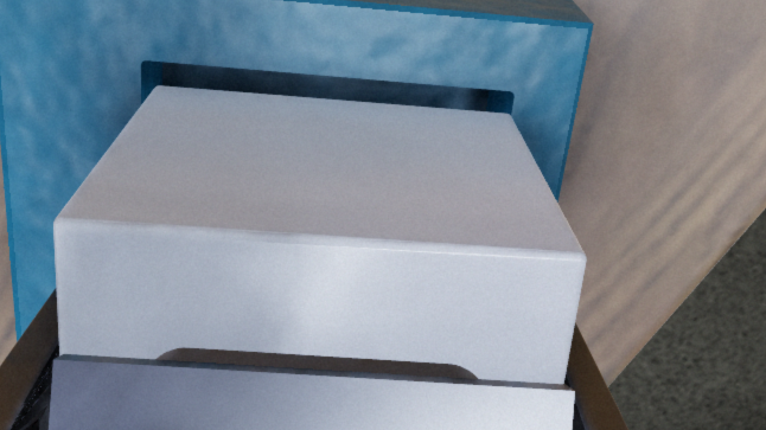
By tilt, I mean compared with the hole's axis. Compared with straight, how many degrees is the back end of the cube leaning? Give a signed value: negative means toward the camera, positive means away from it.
-4°
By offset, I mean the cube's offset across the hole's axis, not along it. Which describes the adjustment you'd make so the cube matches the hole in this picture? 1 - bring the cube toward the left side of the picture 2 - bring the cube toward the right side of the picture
1
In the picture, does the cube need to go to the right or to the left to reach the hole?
It needs to go to the left.
